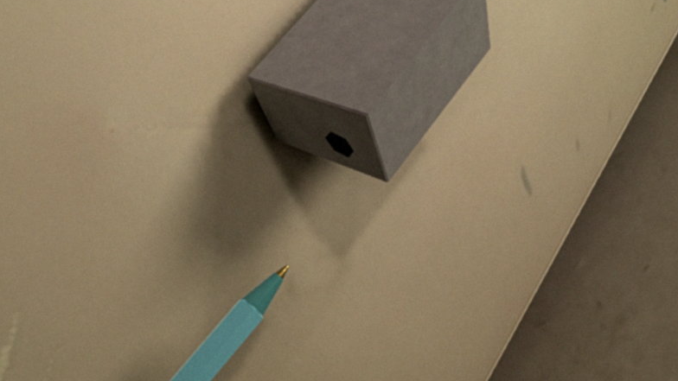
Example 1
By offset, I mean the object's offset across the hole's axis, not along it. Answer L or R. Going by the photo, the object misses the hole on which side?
R

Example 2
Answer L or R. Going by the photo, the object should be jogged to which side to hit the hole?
L

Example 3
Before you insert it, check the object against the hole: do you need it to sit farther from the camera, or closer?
Closer

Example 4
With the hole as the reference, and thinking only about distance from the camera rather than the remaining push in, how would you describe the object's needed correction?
Closer to the camera

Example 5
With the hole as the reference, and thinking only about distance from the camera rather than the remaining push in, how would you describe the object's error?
Further from the camera than the target

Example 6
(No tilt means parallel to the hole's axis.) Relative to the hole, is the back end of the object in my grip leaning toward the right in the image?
No

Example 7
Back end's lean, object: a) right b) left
b

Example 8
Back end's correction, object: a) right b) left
a

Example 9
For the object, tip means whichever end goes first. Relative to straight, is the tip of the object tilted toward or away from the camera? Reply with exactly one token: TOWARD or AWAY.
TOWARD

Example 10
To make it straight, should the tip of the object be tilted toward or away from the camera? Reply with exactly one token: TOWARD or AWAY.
AWAY
